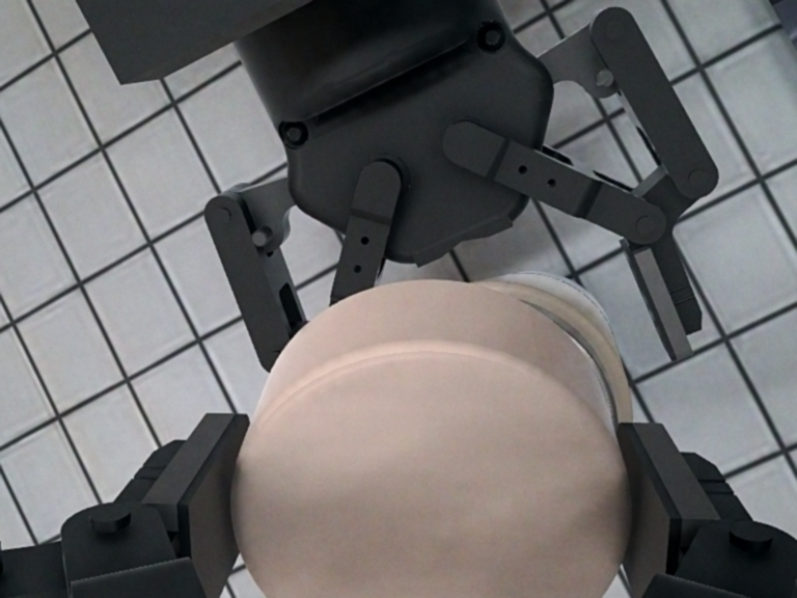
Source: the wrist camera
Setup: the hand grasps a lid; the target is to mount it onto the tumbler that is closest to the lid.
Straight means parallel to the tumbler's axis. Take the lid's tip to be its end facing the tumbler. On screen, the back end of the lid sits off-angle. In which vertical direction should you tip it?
Up
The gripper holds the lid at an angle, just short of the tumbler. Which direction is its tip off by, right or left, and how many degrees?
Left, 8 degrees
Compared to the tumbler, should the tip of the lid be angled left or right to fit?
Right.
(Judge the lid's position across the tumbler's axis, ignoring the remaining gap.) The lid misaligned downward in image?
No
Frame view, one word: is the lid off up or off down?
up
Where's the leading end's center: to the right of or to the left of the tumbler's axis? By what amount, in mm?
left, 6 mm
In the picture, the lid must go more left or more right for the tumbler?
More right
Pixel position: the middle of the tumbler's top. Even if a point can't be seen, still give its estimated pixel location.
(482,433)
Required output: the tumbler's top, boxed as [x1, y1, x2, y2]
[353, 300, 619, 564]
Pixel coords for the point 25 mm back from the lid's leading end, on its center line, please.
(428,526)
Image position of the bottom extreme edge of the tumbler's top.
(481,566)
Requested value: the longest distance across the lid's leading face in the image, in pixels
348 px
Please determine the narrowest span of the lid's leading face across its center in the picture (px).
296 px
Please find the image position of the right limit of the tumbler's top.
(620,439)
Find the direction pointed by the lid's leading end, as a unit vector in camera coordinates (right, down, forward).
[0.05, -0.41, 0.91]
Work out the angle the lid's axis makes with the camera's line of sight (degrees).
33 deg
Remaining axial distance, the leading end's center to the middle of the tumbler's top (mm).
Can't tell exactly when looking along the axis: about 23 to 43 mm. A side view would help.
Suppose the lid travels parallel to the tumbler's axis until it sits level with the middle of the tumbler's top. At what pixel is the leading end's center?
(454,412)
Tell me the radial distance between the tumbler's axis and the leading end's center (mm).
7 mm
